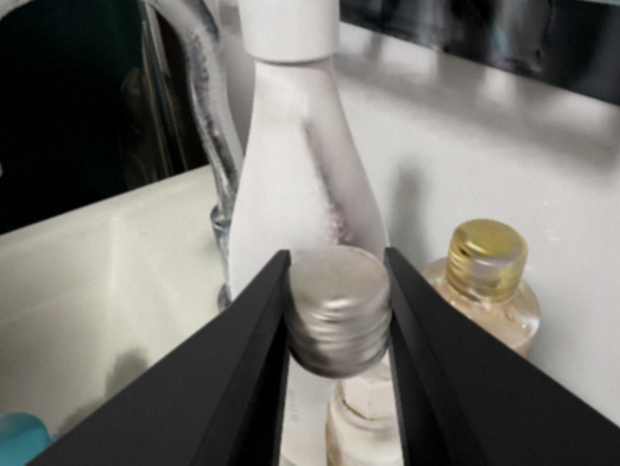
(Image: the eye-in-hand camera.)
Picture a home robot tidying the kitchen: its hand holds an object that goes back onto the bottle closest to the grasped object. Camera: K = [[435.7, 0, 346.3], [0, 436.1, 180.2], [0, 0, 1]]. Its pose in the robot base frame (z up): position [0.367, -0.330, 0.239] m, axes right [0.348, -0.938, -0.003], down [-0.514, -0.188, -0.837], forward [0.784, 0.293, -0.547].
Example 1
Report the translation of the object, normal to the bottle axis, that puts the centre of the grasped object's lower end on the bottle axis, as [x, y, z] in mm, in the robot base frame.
[9.9, -7.6, 0.0]
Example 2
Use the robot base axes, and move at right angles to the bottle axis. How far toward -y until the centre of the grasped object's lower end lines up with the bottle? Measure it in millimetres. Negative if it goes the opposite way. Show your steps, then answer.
Move to the right ≈ 10.4 mm, along [0.31, -0.95, 0.00]
Move further from the camera ≈ 7.0 mm, along [0.95, 0.31, 0.00]
y: 10.4 × -0.95 + 7.0 × 0.31 = -7.7 mm
Answer: 7.7
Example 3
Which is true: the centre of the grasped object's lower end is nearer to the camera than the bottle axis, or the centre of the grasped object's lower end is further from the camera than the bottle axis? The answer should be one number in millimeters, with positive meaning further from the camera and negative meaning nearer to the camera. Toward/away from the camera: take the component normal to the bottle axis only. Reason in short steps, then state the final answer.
Lower end at (337, 332), bottle at (375, 355)
Gap along the axis ≈ 18.7 mm
Pushed straight on, it lands at (338, 376)
Its miss has a component of 22.3 px nearer to the camera
Scale that way ≈ 3.19 px/mm
Offset = 22.3 / 3.19 = 7.0 mm
Answer: -7.0
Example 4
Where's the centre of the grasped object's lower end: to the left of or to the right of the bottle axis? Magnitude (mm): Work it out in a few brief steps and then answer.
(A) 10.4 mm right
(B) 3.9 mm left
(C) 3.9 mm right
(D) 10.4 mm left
Lower end at (337, 332), bottle at (375, 355)
Gap along the axis ≈ 18.7 mm
Pushed straight on, it lands at (338, 376)
Its miss has a component of 36.6 px to the left
Scale that way ≈ 3.53 px/mm
Offset = 36.6 / 3.53 = 10.4 mm
Answer: D
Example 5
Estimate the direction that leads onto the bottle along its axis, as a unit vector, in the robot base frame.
[0.00, 0.00, -1.00]
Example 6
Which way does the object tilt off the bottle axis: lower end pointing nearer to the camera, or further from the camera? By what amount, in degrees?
1 degree nearer
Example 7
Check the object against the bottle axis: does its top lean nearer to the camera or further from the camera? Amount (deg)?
1 degree further
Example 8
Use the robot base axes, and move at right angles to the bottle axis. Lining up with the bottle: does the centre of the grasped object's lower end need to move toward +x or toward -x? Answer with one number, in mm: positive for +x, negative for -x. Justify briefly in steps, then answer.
Move to the right ≈ 10.4 mm, along [0.31, -0.95, 0.00]
Move further from the camera ≈ 7.0 mm, along [0.95, 0.31, 0.00]
x: 10.4 × 0.31 + 7.0 × 0.95 = 9.9 mm
Answer: 9.9
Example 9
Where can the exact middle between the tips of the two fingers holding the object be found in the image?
(337, 266)
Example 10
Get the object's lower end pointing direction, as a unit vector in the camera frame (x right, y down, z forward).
[-0.02, 0.85, 0.53]
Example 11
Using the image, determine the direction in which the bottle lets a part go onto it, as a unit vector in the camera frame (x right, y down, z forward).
[0.00, 0.84, 0.55]
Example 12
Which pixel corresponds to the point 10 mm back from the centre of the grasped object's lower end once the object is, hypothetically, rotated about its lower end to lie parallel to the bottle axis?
(337, 306)
